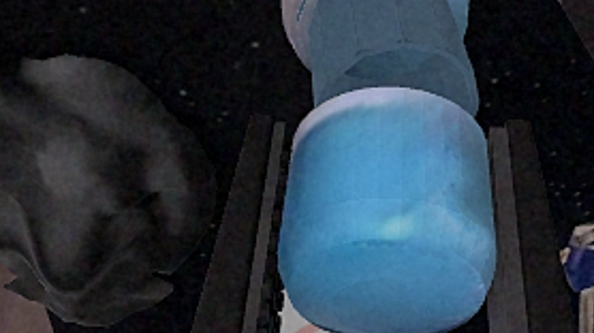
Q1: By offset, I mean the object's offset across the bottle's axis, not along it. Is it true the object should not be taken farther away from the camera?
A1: Yes

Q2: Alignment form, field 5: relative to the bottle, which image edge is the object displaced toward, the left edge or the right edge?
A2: Left edge

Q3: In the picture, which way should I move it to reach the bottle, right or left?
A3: right

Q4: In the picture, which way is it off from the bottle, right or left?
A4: left

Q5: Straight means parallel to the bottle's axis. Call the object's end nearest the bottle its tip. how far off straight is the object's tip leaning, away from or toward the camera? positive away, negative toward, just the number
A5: -5°

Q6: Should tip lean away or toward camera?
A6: away

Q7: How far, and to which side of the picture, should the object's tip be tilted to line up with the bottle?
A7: 9° to the left
